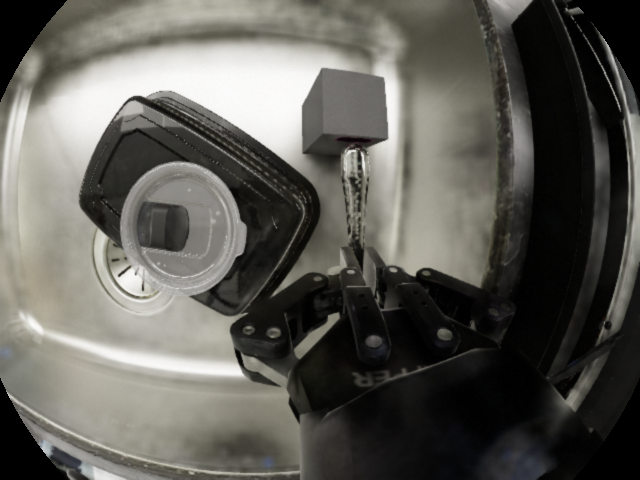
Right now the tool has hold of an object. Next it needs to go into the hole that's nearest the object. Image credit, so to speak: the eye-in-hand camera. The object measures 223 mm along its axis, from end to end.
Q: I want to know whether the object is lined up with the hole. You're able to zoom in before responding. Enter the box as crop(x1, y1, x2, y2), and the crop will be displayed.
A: crop(290, 130, 420, 260)
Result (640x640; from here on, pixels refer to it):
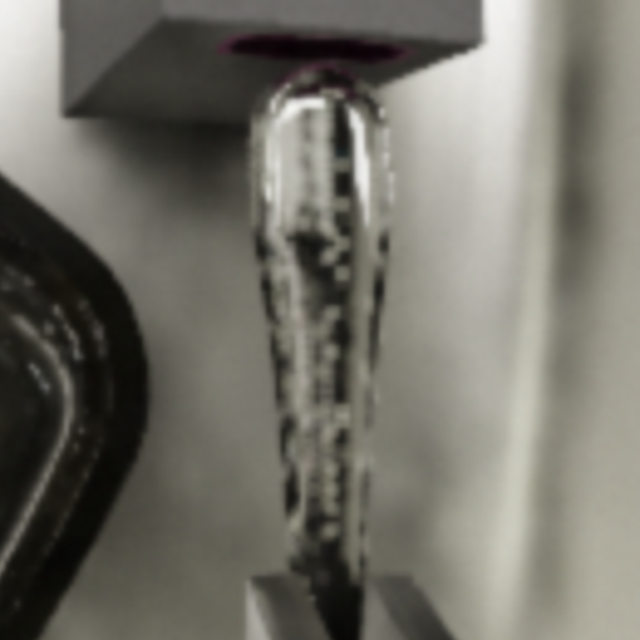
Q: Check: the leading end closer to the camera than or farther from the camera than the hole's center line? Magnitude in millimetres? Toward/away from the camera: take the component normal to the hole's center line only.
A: Can't tell exactly from this view: probably between 5 mm closer and 8 mm farther. I'd look again from closer, or from another side.
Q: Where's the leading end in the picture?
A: x=318, y=67
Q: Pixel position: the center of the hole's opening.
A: x=317, y=49
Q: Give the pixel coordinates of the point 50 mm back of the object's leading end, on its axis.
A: x=327, y=415
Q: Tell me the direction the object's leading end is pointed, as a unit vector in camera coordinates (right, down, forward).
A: [-0.03, -0.98, -0.20]
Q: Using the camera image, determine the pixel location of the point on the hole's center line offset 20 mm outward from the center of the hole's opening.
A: x=321, y=190
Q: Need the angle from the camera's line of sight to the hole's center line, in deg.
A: 77°
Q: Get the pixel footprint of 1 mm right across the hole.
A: 7.2
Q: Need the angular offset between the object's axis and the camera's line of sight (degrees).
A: 78°
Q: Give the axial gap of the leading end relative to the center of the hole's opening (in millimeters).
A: 2 mm
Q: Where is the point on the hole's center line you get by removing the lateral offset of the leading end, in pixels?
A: x=317, y=61
